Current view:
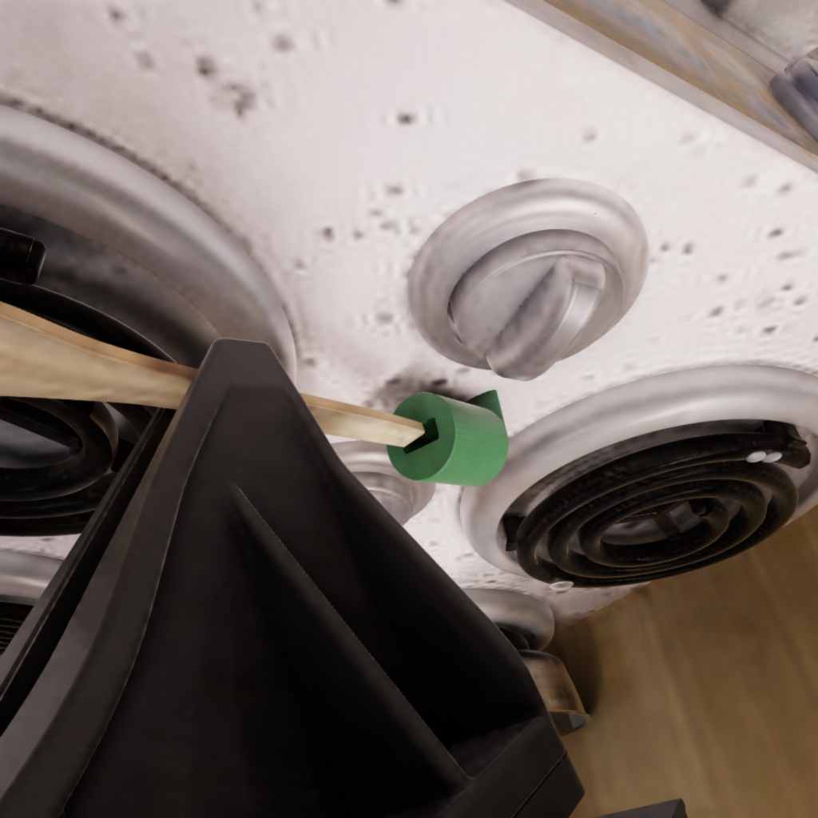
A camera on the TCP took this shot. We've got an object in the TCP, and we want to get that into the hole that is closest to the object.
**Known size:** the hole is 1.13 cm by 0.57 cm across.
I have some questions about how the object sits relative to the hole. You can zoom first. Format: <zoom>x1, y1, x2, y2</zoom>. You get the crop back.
<zoom>320, 370, 480, 530</zoom>
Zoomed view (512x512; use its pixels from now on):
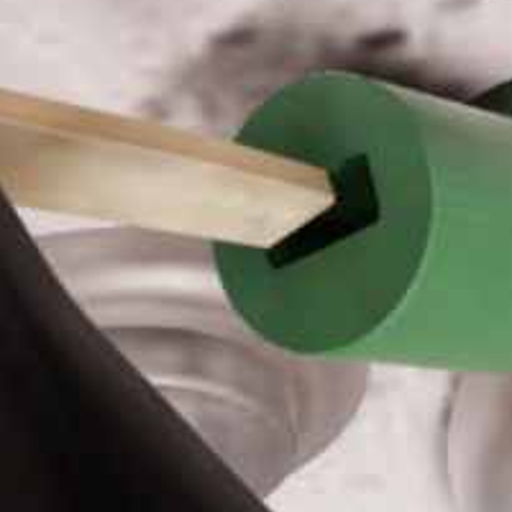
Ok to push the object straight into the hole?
No. Roll the object 8 degrees clockwise, as seen from its tail end. Then guide it straight in.
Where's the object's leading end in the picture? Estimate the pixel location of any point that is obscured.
(294, 210)
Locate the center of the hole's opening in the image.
(317, 212)
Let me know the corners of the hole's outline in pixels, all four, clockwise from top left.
(254, 205), (365, 149), (383, 219), (270, 273)
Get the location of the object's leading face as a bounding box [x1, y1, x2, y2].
[252, 169, 337, 250]
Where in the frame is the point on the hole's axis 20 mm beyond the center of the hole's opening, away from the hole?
(138, 177)
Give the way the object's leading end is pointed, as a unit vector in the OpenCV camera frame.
[0.62, 0.16, 0.77]
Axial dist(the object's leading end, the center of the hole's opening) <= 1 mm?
no
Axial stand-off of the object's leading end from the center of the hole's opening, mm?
2.9 mm
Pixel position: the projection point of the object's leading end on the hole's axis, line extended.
(293, 207)
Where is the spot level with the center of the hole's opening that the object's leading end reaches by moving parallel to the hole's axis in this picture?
(318, 214)
